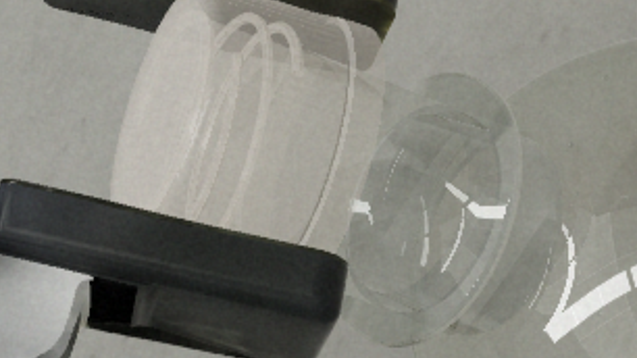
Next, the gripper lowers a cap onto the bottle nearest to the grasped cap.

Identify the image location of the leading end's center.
(324, 163)

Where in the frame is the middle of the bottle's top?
(406, 203)

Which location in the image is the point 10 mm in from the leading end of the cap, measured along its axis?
(239, 137)

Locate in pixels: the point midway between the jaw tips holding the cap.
(360, 167)

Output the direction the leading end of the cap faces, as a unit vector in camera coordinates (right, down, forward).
[0.92, 0.26, 0.28]

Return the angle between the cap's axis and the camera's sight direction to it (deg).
73

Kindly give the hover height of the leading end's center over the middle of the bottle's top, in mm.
11.1

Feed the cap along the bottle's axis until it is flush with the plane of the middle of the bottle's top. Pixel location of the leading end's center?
(402, 192)

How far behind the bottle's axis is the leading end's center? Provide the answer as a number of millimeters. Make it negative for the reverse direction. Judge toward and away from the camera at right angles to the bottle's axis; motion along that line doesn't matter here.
1.3

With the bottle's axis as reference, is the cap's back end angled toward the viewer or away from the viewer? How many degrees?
17 degrees away
